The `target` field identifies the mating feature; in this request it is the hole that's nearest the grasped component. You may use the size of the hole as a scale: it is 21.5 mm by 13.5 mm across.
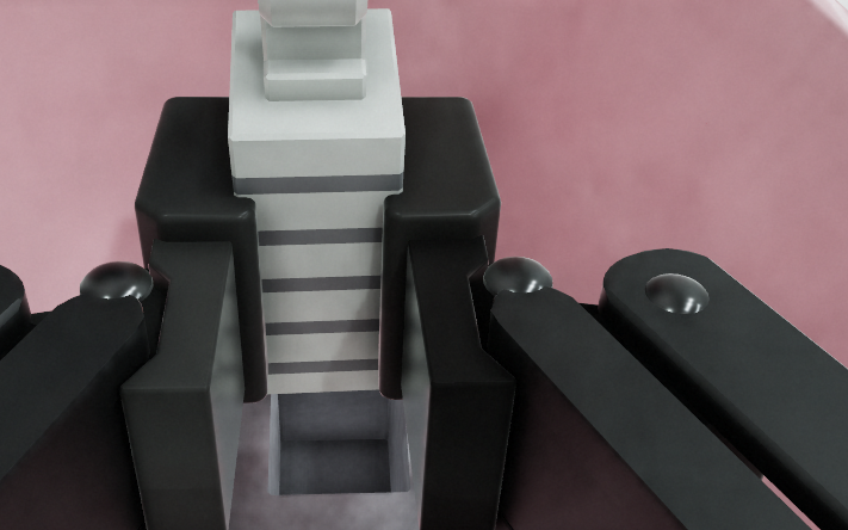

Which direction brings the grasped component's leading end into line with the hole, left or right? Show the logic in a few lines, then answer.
Leading end at [321, 302], hole at [337, 400]
Gap along the axis ≈ 12.5 mm
Pushed straight in, it lands at [321, 382]
Its miss has a component of 16.5 px left
Scale that way ≈ 9.79 px/mm
Offset = 16.5 / 9.79 = 1.7 mm
Final answer: Right

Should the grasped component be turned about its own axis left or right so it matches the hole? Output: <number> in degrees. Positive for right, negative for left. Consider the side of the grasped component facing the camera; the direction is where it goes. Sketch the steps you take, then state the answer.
Across its leading end, its midline runs from [256, 305] to [384, 300]
Matched to the hole, that would run from [256, 303] to [384, 301]
So it's rolled about 1° right
Final answer: -1

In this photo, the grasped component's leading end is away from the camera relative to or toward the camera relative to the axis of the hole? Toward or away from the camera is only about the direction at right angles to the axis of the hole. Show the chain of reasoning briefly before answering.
Leading end at [321, 302], hole at [337, 400]
Gap along the axis ≈ 12.5 mm
Pushed straight in, it lands at [321, 382]
Its miss has a component of 17.9 px away from the camera
Scale that way ≈ 7.97 px/mm
Offset = 17.9 / 7.97 = 2.2 mm
Final answer: Away

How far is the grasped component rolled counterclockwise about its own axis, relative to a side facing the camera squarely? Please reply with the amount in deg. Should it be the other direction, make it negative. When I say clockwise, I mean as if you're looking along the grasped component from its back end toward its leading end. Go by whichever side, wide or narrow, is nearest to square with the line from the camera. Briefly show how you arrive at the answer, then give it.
Across its leading end, its midline runs from [256, 305] to [384, 300]
Square to the camera, that would run from [256, 304] to [384, 301]
So it's rolled about 1° counterclockwise
Final answer: 1

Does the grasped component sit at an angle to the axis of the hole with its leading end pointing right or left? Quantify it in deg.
Right, 1 degree

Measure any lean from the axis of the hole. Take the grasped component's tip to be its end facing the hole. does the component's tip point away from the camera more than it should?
yes

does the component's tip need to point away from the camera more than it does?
no
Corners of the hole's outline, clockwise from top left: [273, 319], [398, 318], [410, 491], [267, 495]
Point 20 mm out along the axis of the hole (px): [339, 266]
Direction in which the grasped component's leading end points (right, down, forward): [-0.05, 0.61, 0.79]
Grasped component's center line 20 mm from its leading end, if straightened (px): [320, 136]
